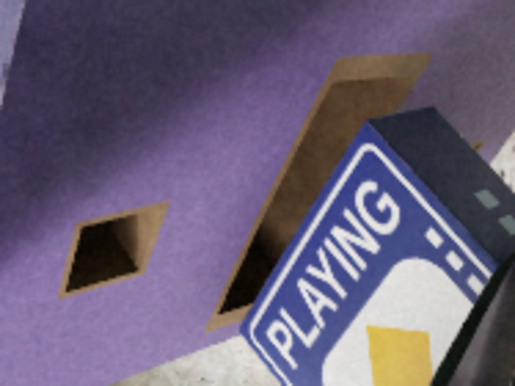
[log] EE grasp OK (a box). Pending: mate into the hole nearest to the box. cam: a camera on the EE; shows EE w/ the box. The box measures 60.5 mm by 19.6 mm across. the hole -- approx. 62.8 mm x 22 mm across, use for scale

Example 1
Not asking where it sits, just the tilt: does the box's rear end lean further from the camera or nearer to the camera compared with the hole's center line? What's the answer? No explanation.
Further
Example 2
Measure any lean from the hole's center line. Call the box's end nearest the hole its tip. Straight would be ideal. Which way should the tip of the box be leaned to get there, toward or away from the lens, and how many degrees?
Away from the lens, 5°
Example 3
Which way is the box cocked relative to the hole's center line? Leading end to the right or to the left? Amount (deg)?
0 degrees
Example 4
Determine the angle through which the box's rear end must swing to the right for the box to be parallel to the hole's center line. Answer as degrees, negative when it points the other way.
0
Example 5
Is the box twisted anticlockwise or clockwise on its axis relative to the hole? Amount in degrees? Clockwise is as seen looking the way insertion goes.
0 degrees
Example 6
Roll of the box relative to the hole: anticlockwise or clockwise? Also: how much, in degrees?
0 degrees
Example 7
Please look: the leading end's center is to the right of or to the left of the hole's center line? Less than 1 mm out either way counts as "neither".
neither
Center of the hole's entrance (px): (307, 201)
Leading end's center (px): (325, 223)
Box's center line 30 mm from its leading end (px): (424, 338)
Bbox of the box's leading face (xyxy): [235, 103, 433, 330]
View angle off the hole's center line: 63 degrees
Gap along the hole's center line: 7.6 mm
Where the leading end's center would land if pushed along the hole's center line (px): (303, 197)
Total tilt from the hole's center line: 5 degrees
